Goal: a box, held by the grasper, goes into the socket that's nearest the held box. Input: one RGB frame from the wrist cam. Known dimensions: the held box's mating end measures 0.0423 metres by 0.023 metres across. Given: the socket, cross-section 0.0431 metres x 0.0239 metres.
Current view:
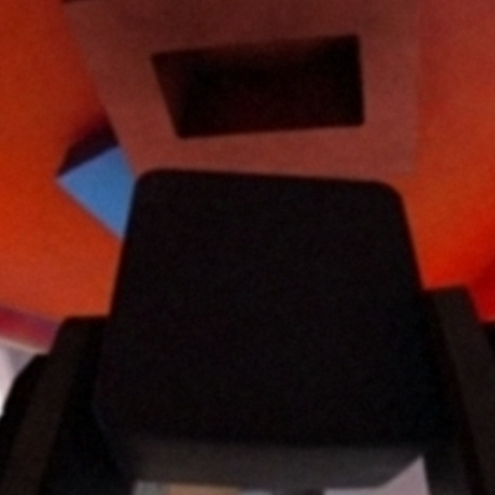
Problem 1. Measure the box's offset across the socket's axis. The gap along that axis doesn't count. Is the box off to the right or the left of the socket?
It's off to the right.
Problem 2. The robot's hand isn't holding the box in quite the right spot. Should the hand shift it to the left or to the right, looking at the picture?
It should shift it to the left.
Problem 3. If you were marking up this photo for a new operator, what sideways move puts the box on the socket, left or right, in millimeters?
Left, 3.2 mm
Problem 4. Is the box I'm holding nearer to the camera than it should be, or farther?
It's farther than it should be.
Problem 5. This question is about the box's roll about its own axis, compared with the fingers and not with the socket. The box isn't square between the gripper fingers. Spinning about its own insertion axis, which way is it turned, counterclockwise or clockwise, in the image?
clockwise
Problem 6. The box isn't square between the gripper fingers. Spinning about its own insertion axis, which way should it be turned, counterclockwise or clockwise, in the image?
counterclockwise
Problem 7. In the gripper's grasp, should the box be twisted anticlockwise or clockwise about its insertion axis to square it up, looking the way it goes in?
Anticlockwise
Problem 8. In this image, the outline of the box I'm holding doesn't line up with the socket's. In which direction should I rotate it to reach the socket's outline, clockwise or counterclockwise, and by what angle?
Counterclockwise, 14.7°.
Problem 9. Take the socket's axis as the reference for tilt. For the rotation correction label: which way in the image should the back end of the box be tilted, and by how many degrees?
Left, 4.9°
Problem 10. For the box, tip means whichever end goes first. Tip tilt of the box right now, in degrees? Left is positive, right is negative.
+4.9°
